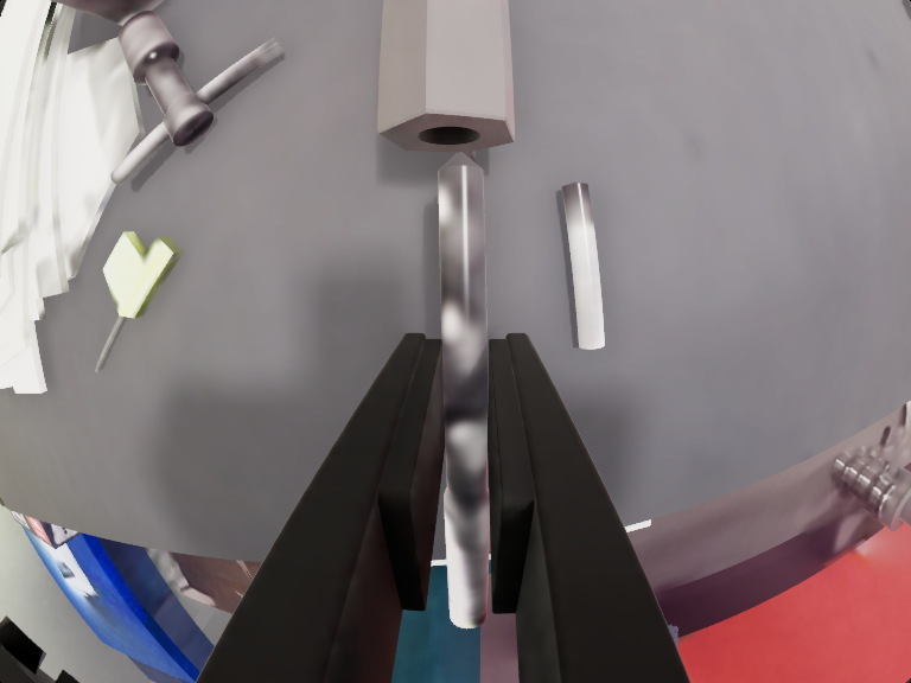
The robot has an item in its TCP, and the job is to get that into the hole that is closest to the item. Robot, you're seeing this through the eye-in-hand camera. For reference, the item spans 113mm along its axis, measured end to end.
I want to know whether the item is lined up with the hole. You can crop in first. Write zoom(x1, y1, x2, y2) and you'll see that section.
zoom(350, 100, 580, 330)
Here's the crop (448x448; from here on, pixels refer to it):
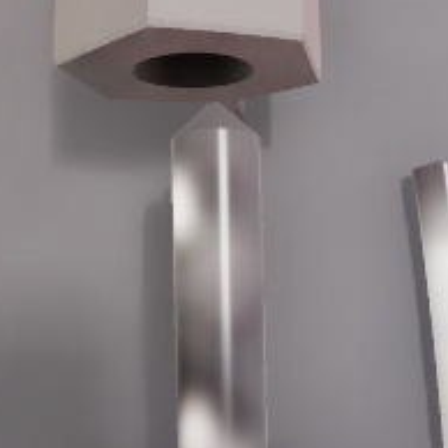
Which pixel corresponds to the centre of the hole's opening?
x=193, y=71
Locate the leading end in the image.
x=214, y=103
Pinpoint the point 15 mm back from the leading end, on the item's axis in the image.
x=218, y=262
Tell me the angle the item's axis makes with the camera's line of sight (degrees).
74°
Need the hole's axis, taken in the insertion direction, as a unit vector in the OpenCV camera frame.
[-0.01, -0.98, -0.21]
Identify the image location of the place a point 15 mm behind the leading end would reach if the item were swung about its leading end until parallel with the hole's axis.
x=215, y=262
